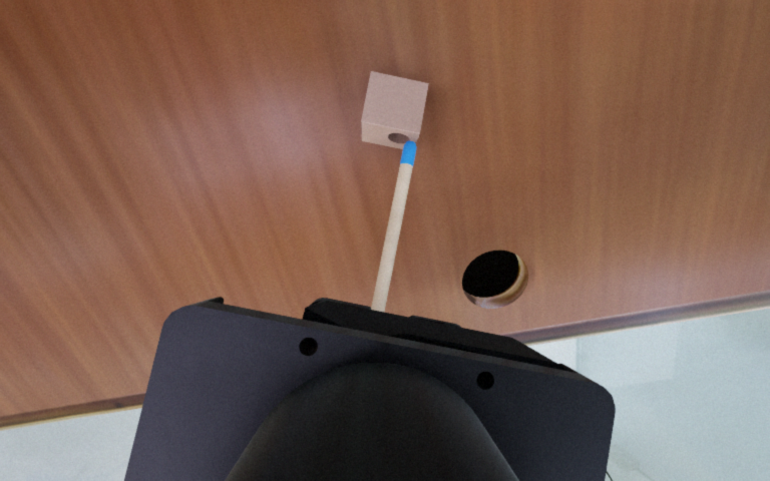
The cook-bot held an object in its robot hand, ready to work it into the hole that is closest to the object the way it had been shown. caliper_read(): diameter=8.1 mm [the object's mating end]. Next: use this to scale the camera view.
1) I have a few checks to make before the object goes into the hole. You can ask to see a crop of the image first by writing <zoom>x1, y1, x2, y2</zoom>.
<zoom>380, 100, 490, 210</zoom>
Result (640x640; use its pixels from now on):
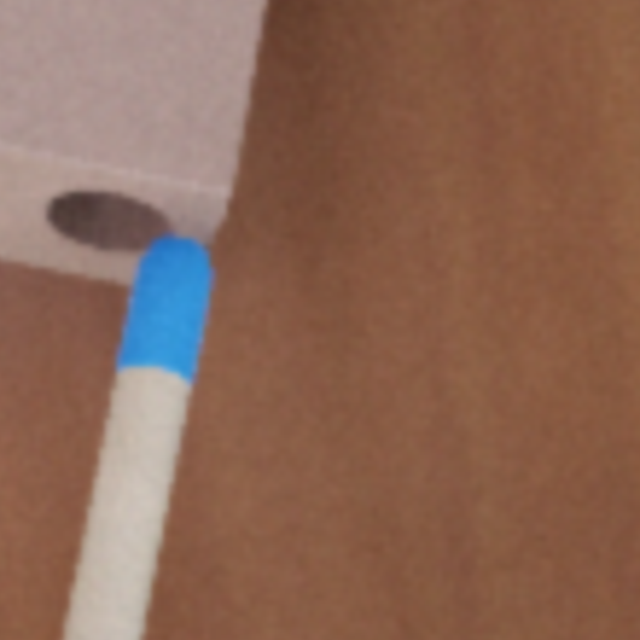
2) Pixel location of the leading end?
(179, 250)
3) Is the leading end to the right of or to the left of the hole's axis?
Right
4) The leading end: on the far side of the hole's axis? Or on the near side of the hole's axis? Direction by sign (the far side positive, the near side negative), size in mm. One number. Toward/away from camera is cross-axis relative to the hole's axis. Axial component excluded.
0
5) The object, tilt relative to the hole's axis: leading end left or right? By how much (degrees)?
Right, 1 degree
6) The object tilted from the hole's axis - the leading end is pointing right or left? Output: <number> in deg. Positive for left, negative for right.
-1
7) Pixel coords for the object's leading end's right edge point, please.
(213, 256)
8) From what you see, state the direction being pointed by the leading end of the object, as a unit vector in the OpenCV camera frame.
[0.20, -0.97, 0.12]
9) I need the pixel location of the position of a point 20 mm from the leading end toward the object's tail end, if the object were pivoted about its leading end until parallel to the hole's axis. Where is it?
(147, 434)
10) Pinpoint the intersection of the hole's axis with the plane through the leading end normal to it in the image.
(106, 235)
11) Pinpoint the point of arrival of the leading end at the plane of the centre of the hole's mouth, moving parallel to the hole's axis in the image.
(181, 236)
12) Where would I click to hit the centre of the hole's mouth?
(109, 222)
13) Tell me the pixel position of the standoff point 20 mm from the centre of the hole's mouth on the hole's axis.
(75, 406)
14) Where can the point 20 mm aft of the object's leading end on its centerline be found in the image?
(143, 432)
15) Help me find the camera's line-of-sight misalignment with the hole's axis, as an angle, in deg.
65 degrees
